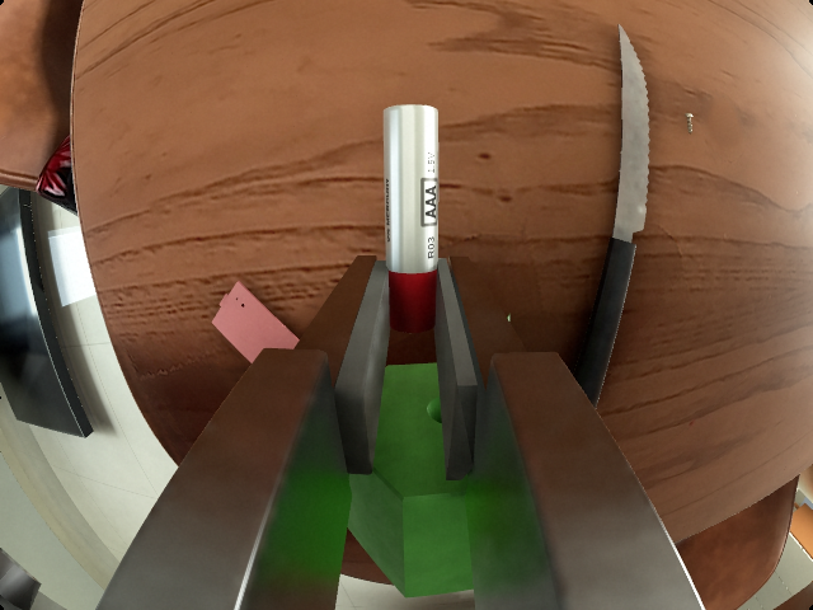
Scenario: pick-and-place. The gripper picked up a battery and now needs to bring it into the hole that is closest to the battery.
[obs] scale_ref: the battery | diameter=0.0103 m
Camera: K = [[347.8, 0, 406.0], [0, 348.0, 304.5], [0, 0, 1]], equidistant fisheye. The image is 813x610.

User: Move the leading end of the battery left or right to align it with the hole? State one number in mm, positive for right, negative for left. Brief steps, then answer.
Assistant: Leading end at [412, 328], hole at [458, 409]
Gap along the axis ≈ 15.9 mm
Pushed straight in, it lands at [412, 393]
Its miss has a component of 46.2 px left
Scale that way ≈ 4.54 px/mm
Offset = 46.2 / 4.54 = 10.2 mm
Final answer: 10.2
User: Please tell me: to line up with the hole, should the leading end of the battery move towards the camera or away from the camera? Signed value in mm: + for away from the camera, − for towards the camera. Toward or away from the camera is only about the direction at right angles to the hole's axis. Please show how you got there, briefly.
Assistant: Leading end at [412, 328], hole at [458, 409]
Gap along the axis ≈ 15.9 mm
Pushed straight in, it lands at [412, 393]
Its miss has a component of 14.5 px away from the camera
Scale that way ≈ 2.34 px/mm
Offset = 14.5 / 2.34 = 6.2 mm
Final answer: -6.2
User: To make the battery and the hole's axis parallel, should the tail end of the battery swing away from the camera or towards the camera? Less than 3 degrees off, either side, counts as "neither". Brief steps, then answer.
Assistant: If it were straight, the battery would be seen about 71° from end-on
It's seen about 66° from end-on
Its tail end leans 71 - 66 = 5° towards the camera, so its leading end points away from the camera
Final answer: Away
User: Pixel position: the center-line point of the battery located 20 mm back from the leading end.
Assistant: [411, 233]
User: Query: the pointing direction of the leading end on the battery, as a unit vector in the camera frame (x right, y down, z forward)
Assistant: [0.01, 0.94, 0.35]
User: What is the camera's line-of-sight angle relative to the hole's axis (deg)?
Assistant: 57
